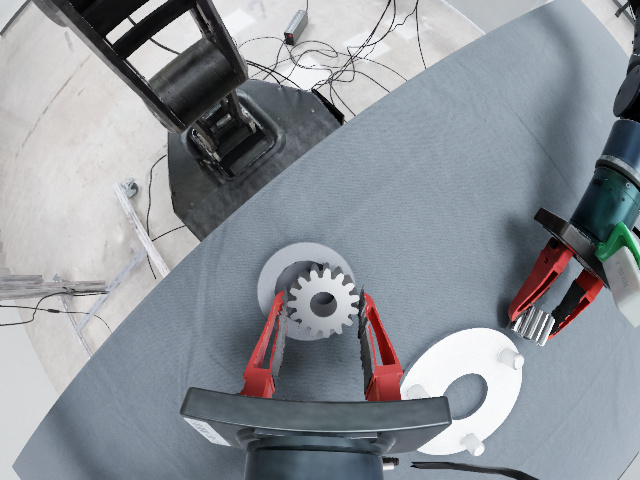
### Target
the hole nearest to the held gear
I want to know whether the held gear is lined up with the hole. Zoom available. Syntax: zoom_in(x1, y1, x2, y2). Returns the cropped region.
zoom_in(210, 210, 390, 390)
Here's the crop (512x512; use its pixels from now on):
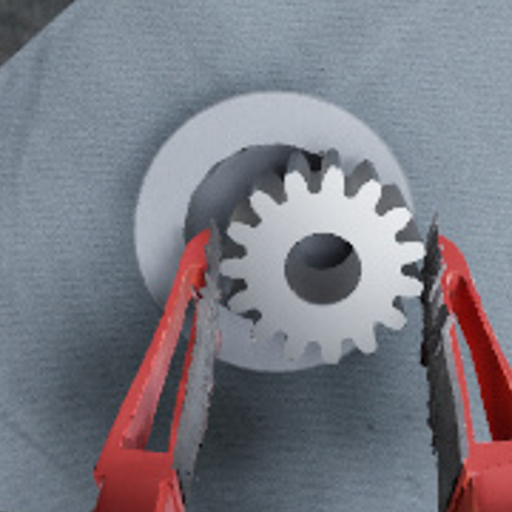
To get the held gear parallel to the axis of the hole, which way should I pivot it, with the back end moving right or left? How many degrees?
left, 0.6 deg
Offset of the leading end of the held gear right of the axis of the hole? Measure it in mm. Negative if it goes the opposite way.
11.7
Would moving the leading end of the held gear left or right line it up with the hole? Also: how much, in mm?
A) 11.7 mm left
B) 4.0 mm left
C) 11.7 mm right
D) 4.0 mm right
A
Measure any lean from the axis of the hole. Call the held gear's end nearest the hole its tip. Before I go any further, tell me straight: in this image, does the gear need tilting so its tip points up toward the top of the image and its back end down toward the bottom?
No
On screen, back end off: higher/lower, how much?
Lower, 7.9°
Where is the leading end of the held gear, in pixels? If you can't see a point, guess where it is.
[322, 238]
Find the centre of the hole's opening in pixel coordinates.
[273, 234]
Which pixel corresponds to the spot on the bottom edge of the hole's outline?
[274, 323]
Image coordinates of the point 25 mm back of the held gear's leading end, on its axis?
[322, 268]
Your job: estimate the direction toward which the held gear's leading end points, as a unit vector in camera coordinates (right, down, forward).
[0.01, -0.06, 1.00]
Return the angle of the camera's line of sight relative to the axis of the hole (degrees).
7.5 deg
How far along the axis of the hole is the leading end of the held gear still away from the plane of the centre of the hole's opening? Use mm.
Unclear from nearly end-on: probably 0 to 12 mm. A look from the side would help.
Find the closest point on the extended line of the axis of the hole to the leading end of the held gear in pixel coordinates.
[272, 236]
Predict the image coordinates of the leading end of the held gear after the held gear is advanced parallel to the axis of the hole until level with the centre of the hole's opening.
[322, 236]
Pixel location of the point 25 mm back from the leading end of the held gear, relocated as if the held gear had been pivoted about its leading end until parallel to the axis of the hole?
[321, 252]
